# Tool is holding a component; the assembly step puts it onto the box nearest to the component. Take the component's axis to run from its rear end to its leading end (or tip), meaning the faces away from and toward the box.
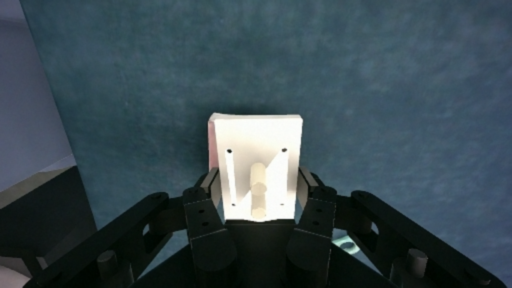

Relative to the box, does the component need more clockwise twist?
Yes.

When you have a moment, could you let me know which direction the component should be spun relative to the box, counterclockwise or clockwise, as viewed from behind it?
Clockwise

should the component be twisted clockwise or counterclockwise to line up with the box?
clockwise

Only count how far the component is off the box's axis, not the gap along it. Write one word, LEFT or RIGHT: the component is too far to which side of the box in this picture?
RIGHT
